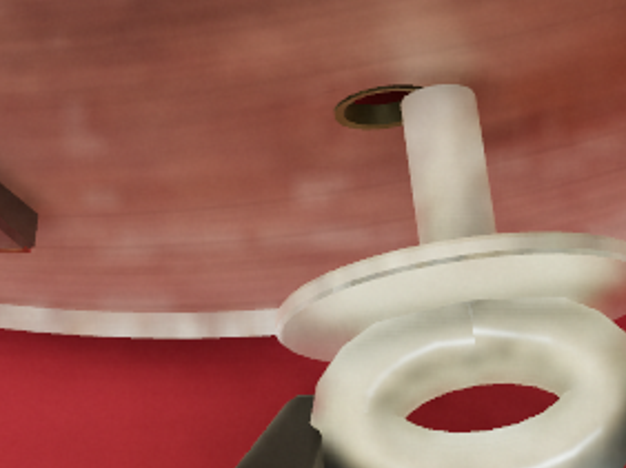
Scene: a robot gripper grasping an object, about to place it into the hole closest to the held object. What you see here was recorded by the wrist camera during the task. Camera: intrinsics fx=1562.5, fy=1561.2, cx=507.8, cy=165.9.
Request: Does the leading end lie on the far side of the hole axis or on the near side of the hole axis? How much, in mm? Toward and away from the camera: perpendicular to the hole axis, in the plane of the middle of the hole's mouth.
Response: 3.8 mm to the near side

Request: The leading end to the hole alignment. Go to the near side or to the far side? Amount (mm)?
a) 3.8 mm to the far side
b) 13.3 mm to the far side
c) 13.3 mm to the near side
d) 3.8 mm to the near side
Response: a

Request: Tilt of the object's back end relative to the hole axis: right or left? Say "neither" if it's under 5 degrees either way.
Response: neither
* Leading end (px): [438, 99]
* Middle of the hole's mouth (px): [385, 110]
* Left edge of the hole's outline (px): [344, 116]
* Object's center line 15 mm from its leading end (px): [465, 292]
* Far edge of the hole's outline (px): [388, 125]
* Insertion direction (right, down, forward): [-0.17, -0.93, 0.33]
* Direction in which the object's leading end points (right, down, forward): [-0.15, -0.93, 0.34]
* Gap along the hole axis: 1.3 mm
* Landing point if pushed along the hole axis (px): [435, 83]
